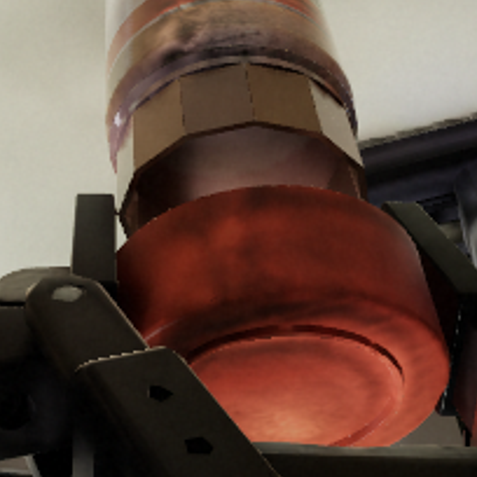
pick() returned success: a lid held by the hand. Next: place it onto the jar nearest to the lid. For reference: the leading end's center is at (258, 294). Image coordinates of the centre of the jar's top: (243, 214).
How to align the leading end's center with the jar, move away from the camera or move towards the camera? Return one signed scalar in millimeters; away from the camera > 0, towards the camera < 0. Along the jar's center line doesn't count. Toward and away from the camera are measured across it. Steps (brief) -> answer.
Leading end at (258, 294), jar at (243, 214)
Gap along the axis ≈ 20.8 mm
Pushed straight on, it lands at (243, 205)
Its miss has a component of 8.4 px towards the camera
Scale that way ≈ 3.48 px/mm
Offset = 8.4 / 3.48 = 2.4 mm
Answer: 2.4

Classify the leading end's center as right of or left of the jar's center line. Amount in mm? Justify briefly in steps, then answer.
Leading end at (258, 294), jar at (243, 214)
Gap along the axis ≈ 20.8 mm
Pushed straight on, it lands at (243, 205)
Its miss has a component of 1.8 px right
Scale that way ≈ 5.22 px/mm
Offset = 1.8 / 5.22 = 0.3 mm
Answer: 0.3 mm right

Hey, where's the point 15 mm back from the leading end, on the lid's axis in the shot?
(271, 371)

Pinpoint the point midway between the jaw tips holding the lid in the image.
(238, 238)

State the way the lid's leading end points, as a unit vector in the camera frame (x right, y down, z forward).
[-0.01, -0.64, 0.77]

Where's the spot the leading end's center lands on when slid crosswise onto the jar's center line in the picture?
(257, 303)
